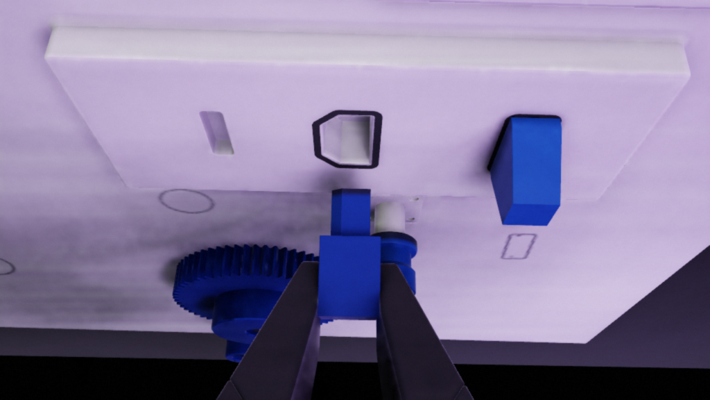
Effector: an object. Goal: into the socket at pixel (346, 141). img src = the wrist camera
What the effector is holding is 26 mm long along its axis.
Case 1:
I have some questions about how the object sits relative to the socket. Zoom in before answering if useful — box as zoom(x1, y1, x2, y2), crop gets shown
zoom(200, 60, 490, 350)
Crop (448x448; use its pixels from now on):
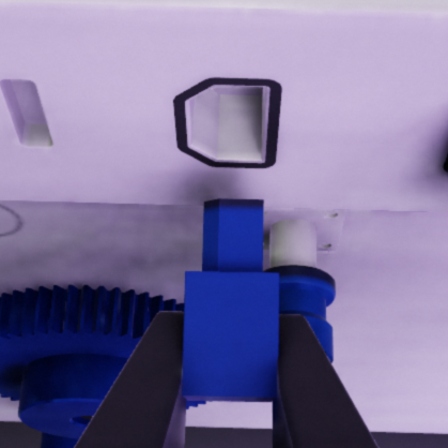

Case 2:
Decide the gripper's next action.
Tilt the object's tail end 15° toward the camera, pivoting on its leading end. Move the object 1.3 mm left and 9.5 mm toward the camera. Then guide it straight in.

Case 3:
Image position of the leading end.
(233, 212)

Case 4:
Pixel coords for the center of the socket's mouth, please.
(226, 125)

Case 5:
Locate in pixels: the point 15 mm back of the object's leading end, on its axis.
(231, 318)

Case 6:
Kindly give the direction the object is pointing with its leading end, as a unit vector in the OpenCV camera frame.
[0.02, -0.98, 0.21]
